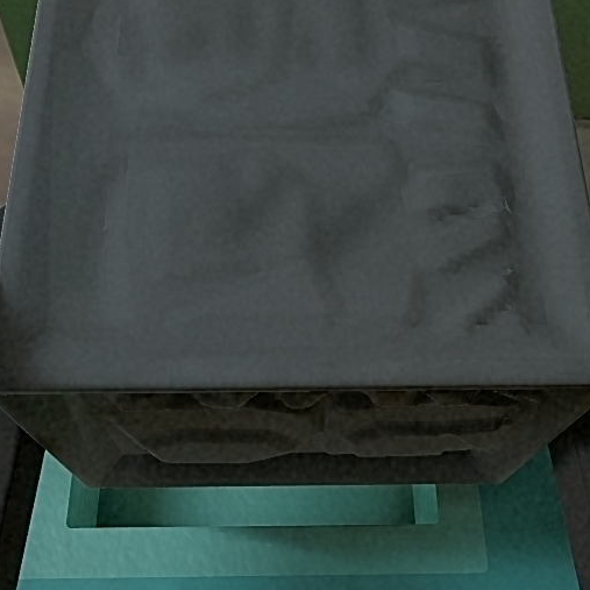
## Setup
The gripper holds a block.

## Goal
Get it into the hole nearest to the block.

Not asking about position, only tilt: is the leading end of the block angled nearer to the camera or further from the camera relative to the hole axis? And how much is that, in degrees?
further, 5.6°

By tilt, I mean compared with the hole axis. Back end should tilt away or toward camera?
away

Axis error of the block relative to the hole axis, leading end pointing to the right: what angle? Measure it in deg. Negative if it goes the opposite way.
0.4

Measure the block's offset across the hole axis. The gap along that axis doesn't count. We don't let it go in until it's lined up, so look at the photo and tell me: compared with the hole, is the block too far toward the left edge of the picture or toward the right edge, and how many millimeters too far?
Toward the right edge, 5.8 mm

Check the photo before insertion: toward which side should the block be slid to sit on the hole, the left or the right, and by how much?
The left, 5.8 mm

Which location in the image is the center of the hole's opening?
[255, 343]

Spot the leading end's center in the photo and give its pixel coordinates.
[292, 281]

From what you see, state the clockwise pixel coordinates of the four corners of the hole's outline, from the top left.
[105, 195], [407, 194], [439, 523], [65, 528]

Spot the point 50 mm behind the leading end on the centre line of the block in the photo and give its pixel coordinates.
[297, 117]

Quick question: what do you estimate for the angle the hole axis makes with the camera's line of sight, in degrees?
20.9°

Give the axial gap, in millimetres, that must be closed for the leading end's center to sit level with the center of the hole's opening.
24.4 mm

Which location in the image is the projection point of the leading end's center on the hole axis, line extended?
[252, 279]

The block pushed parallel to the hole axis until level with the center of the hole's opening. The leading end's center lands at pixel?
[290, 345]
